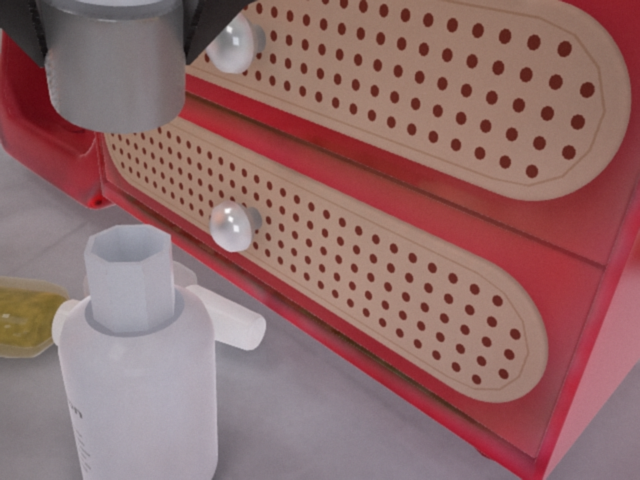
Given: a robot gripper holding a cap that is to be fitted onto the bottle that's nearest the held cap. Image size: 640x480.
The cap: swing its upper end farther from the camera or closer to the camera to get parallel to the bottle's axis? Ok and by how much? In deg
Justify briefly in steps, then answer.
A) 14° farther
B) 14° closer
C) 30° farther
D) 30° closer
If it were straight, the cap would be seen about 73° from end-on
It's seen about 59° from end-on
Its upper end leans 73 - 59 = 14° closer to the camera, so its bottom points farther from the camera
Final answer: A
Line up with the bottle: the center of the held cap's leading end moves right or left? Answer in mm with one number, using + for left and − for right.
1.3
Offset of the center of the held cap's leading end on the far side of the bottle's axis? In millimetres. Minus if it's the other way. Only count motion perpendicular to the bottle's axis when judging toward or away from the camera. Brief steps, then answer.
Bottom at [120, 100], bottle at [128, 243]
Gap along the axis ≈ 36.2 mm
Pushed straight on, it lands at [136, 257]
Its miss has a component of 13.9 px closer to the camera
Scale that way ≈ 2.2 px/mm
Offset = 13.9 / 2.2 = 6.3 mm
Final answer: -6.3
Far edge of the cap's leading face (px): [116, 69]
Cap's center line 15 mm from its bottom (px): [114, 27]
